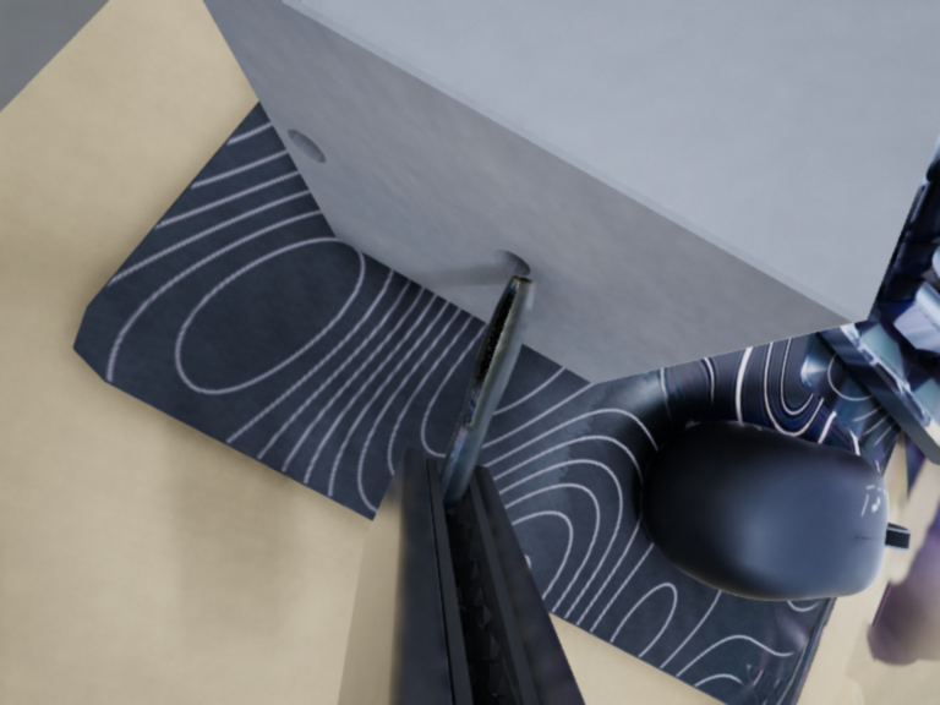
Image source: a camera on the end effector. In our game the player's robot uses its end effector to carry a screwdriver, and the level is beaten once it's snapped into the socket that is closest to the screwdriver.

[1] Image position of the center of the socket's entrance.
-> [511, 262]
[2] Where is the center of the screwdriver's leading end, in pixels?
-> [524, 279]
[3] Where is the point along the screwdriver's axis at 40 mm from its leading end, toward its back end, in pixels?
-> [450, 481]
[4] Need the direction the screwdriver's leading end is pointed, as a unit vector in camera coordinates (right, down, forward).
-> [0.34, -0.94, -0.06]
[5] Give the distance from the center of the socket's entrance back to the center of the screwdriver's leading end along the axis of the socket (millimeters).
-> 2.0 mm
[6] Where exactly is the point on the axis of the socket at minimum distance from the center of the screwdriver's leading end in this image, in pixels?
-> [506, 271]
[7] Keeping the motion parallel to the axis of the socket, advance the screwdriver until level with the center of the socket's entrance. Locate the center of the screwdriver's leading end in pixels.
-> [529, 270]
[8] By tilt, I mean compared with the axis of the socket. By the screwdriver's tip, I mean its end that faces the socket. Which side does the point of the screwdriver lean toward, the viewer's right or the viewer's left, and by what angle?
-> The viewer's left, 10°
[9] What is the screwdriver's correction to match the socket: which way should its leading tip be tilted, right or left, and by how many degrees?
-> Right, 10 degrees
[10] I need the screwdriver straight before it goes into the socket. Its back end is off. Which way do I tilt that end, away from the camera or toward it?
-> Toward the camera.
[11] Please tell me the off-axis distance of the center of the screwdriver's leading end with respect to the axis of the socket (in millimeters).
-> 3.7 mm
